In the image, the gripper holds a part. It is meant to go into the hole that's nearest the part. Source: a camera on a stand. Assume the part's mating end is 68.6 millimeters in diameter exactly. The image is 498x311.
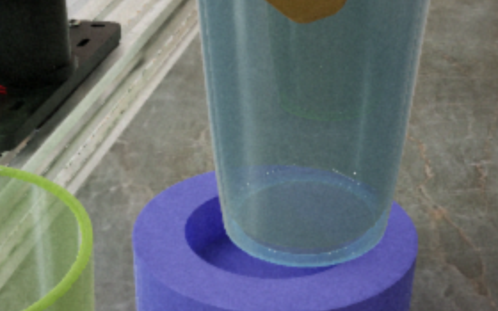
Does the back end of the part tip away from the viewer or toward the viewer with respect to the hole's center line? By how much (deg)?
Toward, 3°
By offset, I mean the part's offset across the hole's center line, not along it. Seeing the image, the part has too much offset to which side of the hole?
The right
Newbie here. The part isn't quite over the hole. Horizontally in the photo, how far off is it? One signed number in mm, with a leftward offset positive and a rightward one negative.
-12.7 mm
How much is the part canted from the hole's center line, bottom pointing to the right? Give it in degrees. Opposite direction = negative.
1
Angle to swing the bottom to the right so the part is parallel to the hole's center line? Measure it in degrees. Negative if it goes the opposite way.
-1
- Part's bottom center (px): (303, 221)
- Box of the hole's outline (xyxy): [184, 187, 360, 278]
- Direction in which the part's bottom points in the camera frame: [0.12, 0.80, 0.58]
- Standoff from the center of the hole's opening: 3.7 mm
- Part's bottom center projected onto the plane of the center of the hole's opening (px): (303, 228)
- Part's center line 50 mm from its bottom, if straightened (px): (309, 108)
